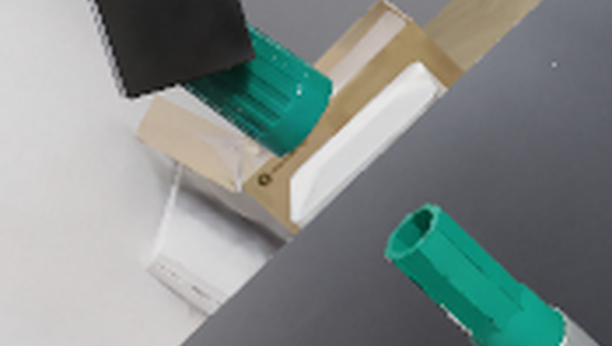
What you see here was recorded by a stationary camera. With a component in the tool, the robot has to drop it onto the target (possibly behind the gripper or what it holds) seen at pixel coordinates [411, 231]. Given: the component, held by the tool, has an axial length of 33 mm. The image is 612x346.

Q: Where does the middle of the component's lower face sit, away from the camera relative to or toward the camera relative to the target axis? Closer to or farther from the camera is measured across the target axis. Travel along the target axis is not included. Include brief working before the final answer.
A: Leading end at (304, 117), target at (411, 231)
Gap along the axis ≈ 26.0 mm
Pushed straight on, it lands at (403, 211)
Its miss has a component of 19.7 px away from the camera
Scale that way ≈ 2.23 px/mm
Offset = 19.7 / 2.23 = 8.8 mm
=> away
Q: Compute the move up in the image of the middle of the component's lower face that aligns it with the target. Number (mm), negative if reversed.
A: -1.6
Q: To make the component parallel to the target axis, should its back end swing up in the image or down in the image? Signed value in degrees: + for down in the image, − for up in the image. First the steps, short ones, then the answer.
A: Leading end at (304, 117)
10 mm back along its center line: (260, 86)
If it were straight, that would be at (265, 80)
The difference has a component of 7.9 px down in the image
At about 5.61 px/mm, that's 7.9 / 5.61 = 1.4 mm
Its back end leans asin(1.4 / 10) = 8° that way, so its leading end points up in the image
=> -8
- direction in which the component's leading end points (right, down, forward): [0.80, 0.56, 0.22]
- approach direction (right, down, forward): [0.72, 0.68, 0.17]
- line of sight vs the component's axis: 74°
